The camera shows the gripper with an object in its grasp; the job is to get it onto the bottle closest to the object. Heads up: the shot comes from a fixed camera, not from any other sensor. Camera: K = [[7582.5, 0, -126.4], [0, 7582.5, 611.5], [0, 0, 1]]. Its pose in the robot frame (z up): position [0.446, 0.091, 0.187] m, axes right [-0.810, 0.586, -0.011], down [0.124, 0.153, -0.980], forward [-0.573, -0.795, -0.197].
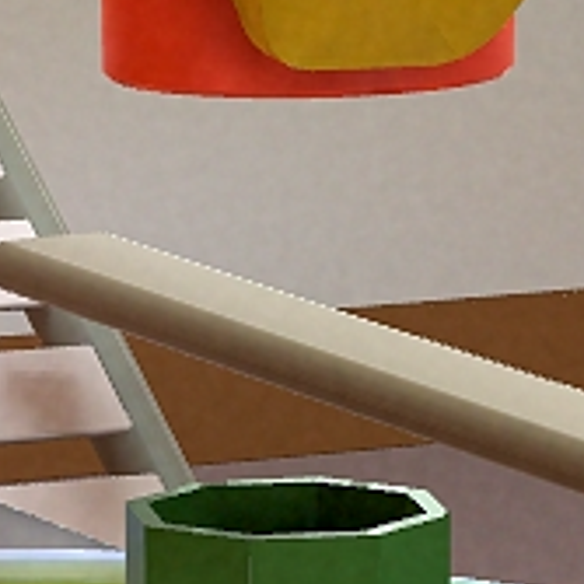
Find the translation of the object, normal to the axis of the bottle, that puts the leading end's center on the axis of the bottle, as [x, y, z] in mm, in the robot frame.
[1.5, -0.4, 0.0]
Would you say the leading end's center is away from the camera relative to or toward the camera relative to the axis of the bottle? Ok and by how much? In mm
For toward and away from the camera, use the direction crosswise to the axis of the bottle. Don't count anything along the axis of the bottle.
away, 0.7 mm
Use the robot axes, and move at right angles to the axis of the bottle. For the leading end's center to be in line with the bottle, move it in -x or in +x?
+x
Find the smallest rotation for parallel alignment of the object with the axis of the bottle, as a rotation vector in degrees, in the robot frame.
[-1, 0, 0]
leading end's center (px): (308, 73)
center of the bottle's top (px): (287, 506)
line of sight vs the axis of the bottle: 79.4 deg
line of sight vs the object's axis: 82.9 deg
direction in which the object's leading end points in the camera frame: [0.02, 0.98, 0.19]
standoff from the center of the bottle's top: 29.2 mm
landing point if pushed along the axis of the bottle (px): (308, 505)
